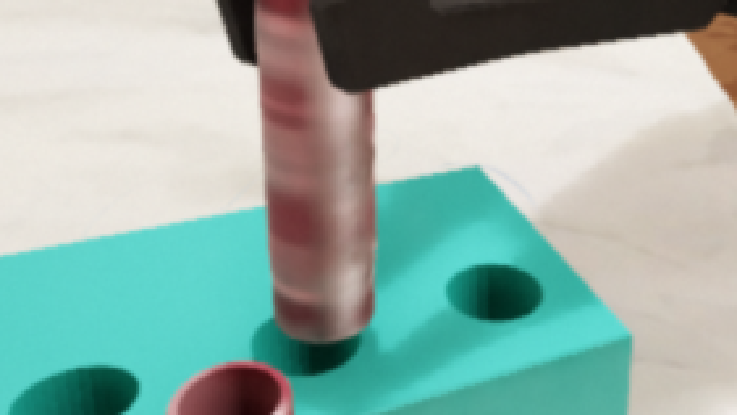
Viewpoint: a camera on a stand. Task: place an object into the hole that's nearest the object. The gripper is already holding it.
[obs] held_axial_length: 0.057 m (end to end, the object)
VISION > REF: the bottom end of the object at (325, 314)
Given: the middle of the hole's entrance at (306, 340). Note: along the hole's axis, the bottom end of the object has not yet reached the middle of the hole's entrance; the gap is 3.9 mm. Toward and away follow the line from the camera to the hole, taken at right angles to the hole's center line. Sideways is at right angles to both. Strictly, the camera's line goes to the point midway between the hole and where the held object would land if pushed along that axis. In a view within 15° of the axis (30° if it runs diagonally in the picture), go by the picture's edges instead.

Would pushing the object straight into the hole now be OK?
No. Move the object 3 mm left. Then push it straight in.
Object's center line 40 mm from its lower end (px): (315, 57)
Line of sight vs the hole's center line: 56°
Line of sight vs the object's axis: 55°
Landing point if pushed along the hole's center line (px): (326, 337)
